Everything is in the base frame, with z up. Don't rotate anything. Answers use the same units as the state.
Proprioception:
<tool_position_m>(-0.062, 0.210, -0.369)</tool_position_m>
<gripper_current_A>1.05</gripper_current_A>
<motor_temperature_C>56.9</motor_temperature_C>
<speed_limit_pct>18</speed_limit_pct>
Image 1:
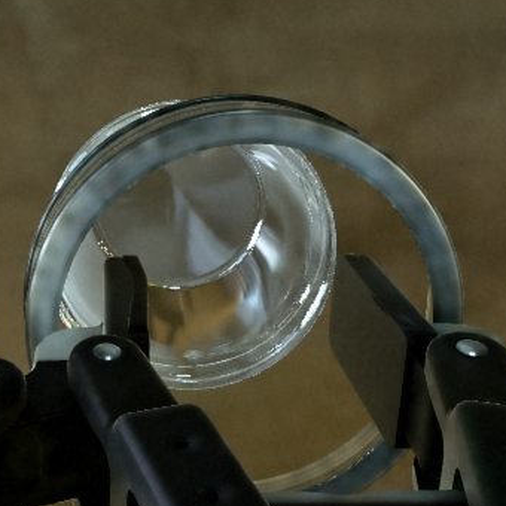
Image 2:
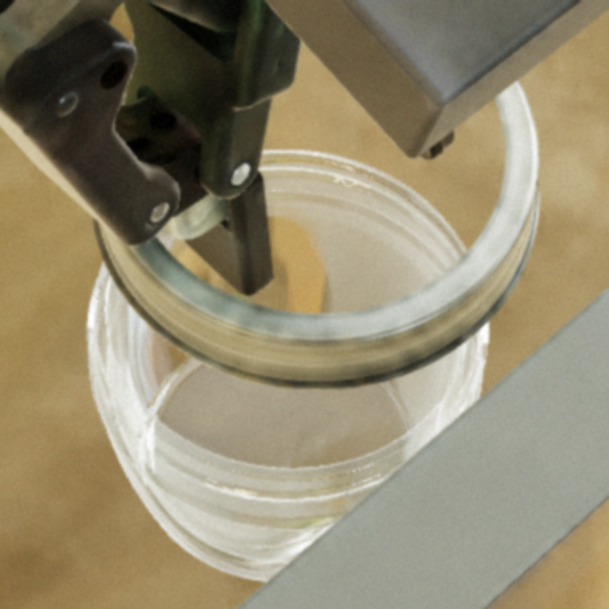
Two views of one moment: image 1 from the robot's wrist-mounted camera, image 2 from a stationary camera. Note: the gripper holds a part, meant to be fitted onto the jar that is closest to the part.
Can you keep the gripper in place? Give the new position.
(-0.062, 0.210, -0.369)
